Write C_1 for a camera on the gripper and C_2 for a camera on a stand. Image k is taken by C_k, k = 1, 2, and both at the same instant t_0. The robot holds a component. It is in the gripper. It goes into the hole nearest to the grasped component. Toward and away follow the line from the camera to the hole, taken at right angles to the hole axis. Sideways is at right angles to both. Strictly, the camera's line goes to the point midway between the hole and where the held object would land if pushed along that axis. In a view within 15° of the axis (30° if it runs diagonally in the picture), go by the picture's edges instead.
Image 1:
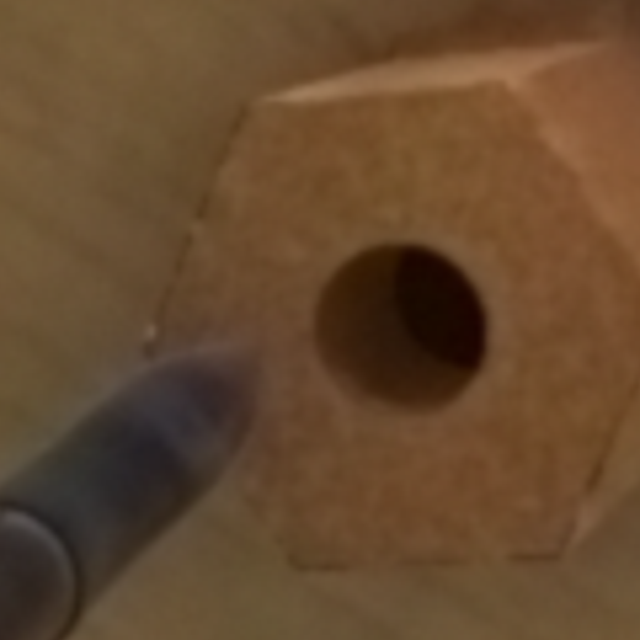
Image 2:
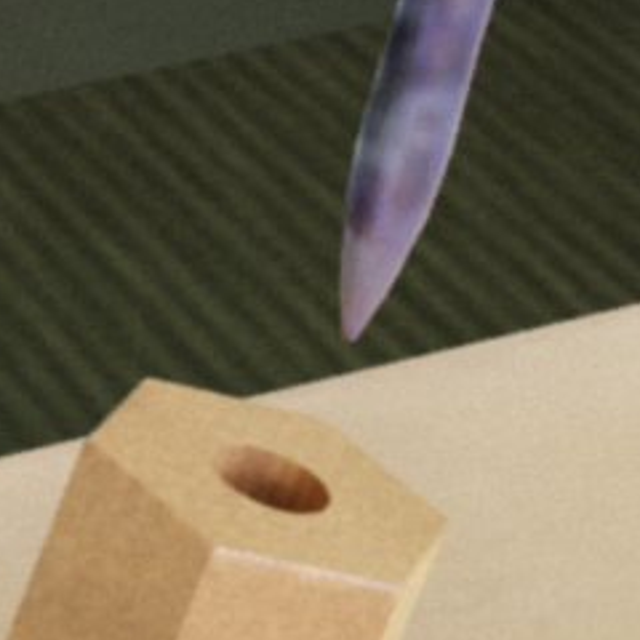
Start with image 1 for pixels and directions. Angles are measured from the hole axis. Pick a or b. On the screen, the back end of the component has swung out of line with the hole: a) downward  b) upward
a
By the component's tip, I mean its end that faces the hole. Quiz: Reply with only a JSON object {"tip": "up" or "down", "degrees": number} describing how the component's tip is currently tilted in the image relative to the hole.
{"tip": "up", "degrees": 5}
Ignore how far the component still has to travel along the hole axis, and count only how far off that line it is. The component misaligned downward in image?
No
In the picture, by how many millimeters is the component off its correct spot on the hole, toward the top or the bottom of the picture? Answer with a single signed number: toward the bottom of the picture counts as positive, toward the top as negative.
-3.6 mm
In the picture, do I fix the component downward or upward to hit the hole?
Fix it downward in the picture.
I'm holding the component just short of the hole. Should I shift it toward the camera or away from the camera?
I should shift it toward the camera.
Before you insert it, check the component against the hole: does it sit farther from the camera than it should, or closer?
Farther
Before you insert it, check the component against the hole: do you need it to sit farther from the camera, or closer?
Closer
